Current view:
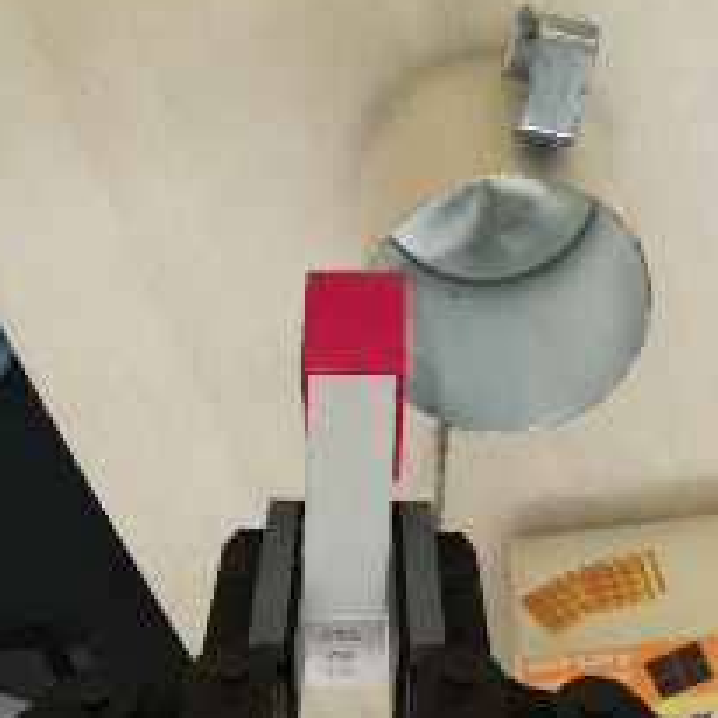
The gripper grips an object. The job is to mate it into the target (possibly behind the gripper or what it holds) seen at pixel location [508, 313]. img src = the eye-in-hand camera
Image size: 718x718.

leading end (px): (356, 333)
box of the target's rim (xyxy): [365, 178, 649, 432]
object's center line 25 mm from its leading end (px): (353, 446)
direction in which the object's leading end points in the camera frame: [0.08, -0.81, 0.58]
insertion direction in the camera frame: [0.13, -0.49, 0.86]
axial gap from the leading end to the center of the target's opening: 21.2 mm
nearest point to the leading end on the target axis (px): (516, 364)
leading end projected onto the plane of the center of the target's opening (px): (361, 284)
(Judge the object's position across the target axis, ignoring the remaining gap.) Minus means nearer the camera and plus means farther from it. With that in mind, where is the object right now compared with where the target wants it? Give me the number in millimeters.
-8.0 mm
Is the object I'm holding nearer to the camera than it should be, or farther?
It's nearer than it should be.
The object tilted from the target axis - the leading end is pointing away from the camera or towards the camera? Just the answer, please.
towards
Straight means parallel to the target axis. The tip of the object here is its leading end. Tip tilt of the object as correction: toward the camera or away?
As correction, the tip should be tilted 24.5° away from the camera.
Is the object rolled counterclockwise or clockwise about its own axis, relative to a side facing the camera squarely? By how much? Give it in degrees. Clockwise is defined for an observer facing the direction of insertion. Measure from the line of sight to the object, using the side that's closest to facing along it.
1.6 degrees counterclockwise
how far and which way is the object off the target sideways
30.5 mm left
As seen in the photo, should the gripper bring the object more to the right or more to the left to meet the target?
It should bring it more to the right.
